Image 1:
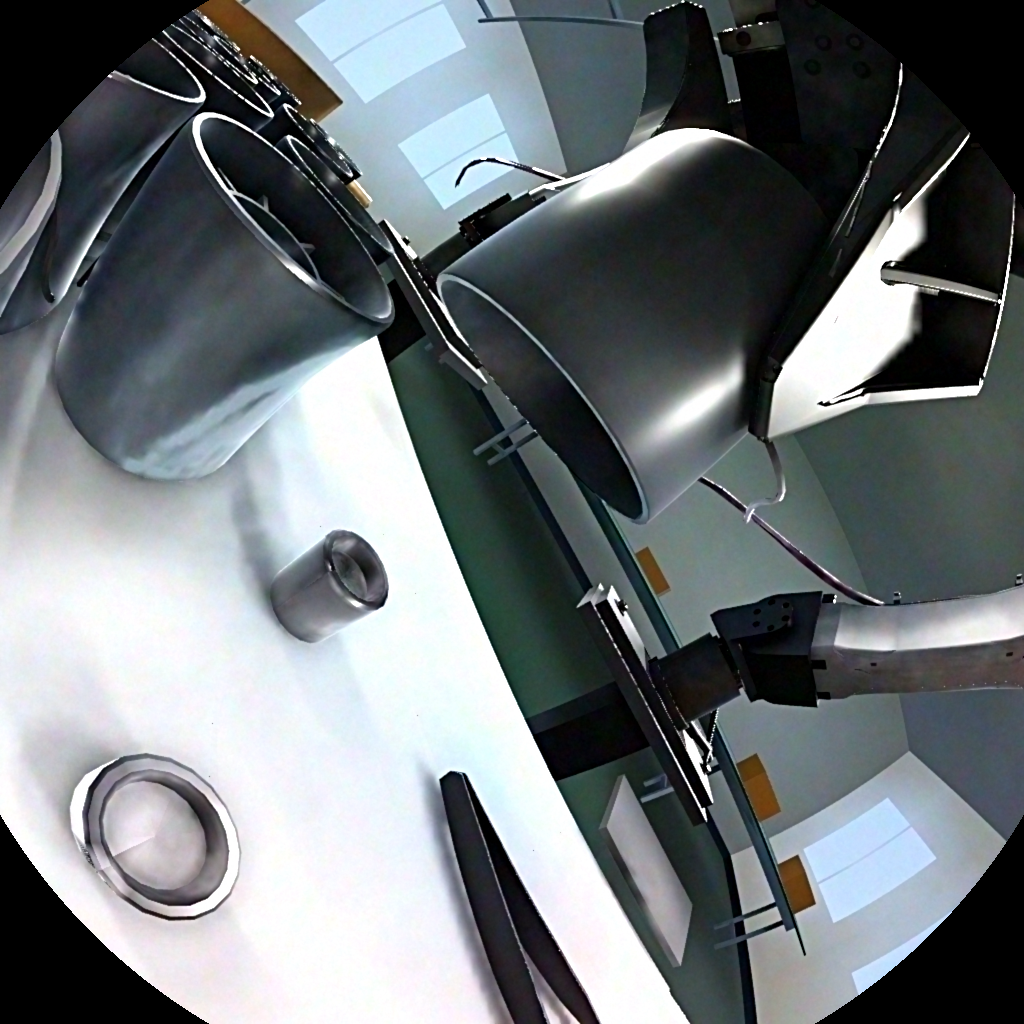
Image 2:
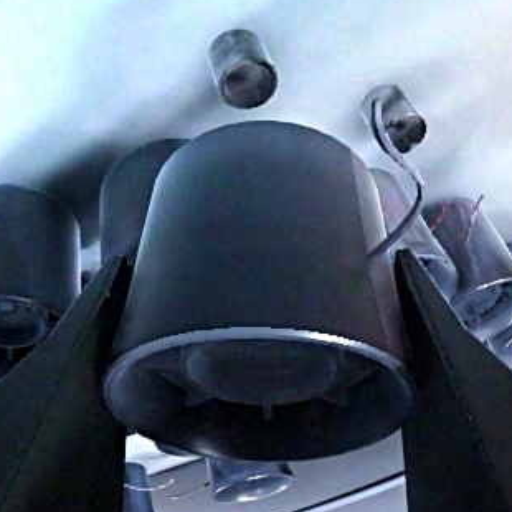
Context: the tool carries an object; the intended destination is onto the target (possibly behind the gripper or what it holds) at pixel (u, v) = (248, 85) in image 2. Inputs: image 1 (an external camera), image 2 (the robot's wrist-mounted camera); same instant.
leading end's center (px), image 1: (537, 403)
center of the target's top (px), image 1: (359, 567)
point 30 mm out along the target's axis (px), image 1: (485, 486)
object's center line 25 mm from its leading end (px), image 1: (643, 320)
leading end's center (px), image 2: (265, 210)
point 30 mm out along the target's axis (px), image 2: (272, 151)
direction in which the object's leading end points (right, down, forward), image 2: [0.01, -0.74, 0.67]
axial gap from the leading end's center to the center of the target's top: 44.6 mm
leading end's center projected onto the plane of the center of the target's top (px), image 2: (231, 102)
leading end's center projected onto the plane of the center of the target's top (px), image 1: (342, 535)
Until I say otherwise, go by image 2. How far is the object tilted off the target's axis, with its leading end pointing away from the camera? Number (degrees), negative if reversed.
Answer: 4
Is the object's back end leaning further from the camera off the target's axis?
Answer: no
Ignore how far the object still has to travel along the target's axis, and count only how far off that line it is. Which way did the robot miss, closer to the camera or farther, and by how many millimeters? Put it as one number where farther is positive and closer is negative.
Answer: +3.7 mm
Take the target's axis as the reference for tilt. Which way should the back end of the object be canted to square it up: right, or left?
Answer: It should be canted right.
